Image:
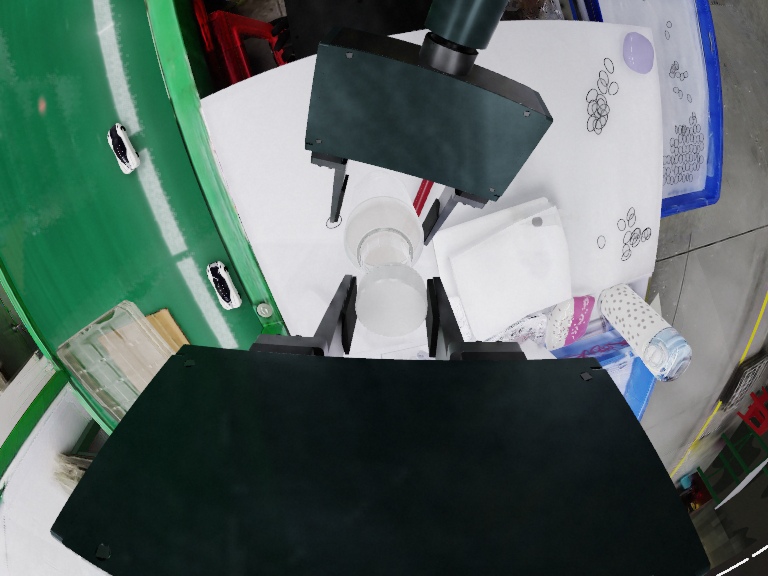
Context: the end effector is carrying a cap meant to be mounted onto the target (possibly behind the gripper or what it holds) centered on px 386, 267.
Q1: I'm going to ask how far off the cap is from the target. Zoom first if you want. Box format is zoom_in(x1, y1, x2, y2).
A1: zoom_in(340, 210, 450, 320)
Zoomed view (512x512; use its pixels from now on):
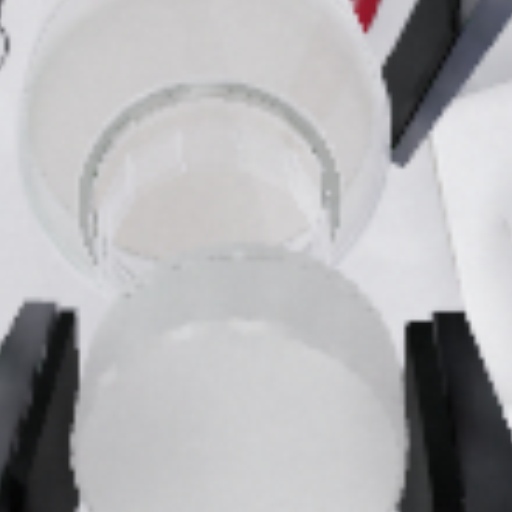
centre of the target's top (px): (215, 268)
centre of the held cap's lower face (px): (243, 379)
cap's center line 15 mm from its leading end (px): (239, 450)
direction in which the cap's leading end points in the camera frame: [0.05, -0.54, 0.84]
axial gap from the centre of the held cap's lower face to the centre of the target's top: 30.9 mm
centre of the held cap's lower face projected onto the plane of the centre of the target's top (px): (230, 268)
